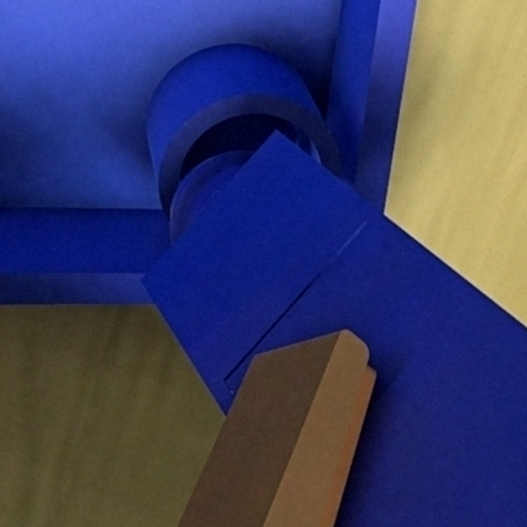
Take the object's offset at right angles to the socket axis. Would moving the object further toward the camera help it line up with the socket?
Yes
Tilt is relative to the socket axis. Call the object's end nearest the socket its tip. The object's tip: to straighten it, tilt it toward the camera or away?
Toward, by 4°.
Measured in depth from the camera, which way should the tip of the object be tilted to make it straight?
Toward the camera
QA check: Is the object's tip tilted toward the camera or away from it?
The tip is tilted 4° away from the camera.
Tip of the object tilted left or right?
Left
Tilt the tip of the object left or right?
Right
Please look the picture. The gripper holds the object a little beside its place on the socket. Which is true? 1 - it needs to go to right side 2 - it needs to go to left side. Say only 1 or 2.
1
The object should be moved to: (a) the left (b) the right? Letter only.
b
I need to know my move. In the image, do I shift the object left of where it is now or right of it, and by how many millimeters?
Right of it, 5.2 mm
